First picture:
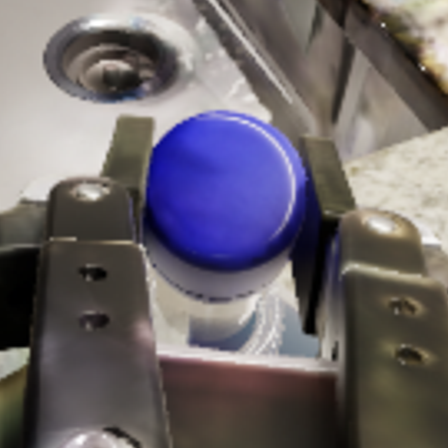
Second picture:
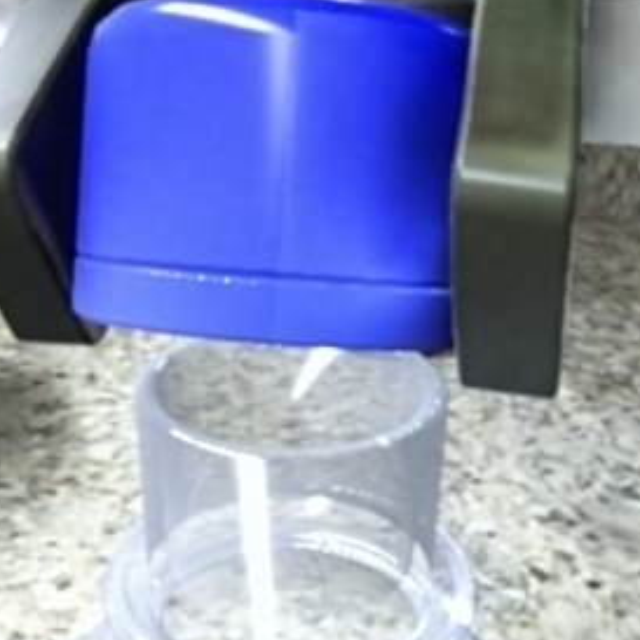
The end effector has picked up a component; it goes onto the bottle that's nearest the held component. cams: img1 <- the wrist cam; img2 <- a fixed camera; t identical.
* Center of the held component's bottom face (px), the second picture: (276, 320)
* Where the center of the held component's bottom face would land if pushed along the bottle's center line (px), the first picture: (215, 243)
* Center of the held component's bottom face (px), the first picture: (217, 225)
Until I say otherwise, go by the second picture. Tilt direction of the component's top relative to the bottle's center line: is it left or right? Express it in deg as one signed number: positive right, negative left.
4
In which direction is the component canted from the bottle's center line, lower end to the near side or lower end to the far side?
Near side
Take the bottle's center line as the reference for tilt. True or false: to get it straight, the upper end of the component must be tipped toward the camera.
True
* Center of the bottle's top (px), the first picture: (211, 250)
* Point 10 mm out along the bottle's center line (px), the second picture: (291, 265)
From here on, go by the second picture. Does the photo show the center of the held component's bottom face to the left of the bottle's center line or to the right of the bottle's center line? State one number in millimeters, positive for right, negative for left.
-1.2
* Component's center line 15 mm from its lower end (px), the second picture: (289, 126)
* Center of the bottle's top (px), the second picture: (291, 382)
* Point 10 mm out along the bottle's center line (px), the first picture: (215, 220)
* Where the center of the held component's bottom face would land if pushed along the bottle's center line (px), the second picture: (276, 390)
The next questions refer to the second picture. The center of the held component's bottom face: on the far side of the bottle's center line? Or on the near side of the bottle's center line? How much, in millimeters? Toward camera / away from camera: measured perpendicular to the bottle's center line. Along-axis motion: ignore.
1.5 mm to the near side
